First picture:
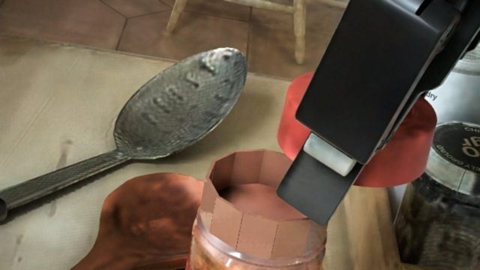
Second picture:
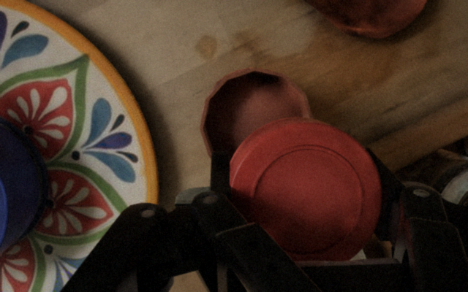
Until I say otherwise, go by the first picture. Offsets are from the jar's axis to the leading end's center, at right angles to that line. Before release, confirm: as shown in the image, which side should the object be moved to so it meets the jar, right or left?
Left
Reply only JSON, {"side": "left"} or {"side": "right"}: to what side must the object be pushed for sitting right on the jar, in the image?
{"side": "left"}
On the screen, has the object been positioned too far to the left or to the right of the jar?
It has been positioned too far to the right.
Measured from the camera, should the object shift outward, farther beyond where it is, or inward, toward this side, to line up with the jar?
Inward
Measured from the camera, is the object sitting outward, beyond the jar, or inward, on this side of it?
Outward
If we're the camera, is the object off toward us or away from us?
away from us
